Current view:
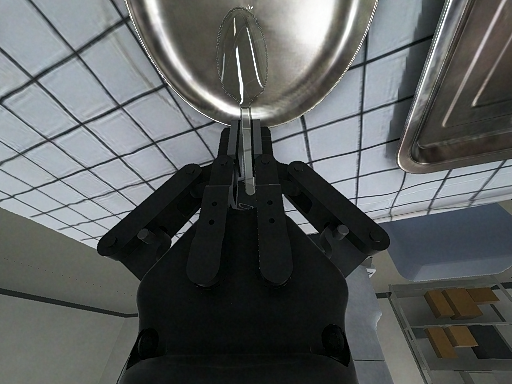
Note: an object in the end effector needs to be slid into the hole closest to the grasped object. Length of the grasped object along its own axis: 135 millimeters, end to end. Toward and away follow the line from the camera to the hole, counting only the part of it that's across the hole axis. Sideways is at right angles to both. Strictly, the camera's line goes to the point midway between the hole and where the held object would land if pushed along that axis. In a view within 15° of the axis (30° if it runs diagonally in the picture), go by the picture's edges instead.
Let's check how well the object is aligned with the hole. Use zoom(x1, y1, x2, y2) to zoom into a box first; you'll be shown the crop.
zoom(190, 120, 290, 220)
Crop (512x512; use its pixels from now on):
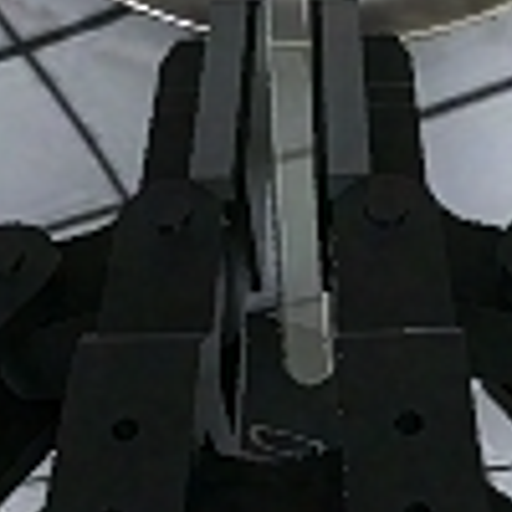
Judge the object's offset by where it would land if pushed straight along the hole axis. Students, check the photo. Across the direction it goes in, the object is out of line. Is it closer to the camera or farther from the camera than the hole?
Farther
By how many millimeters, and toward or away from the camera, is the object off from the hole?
3.6 mm away from the camera.
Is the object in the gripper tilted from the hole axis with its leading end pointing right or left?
Right
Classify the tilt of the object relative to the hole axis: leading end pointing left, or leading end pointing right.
Right
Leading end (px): [311, 385]
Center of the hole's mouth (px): [287, 443]
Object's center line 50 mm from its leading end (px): [296, 162]
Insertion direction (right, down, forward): [-0.36, 0.63, 0.68]
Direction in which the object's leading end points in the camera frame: [0.03, 0.74, 0.67]
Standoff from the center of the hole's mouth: 14.9 mm
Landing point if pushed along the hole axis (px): [287, 428]
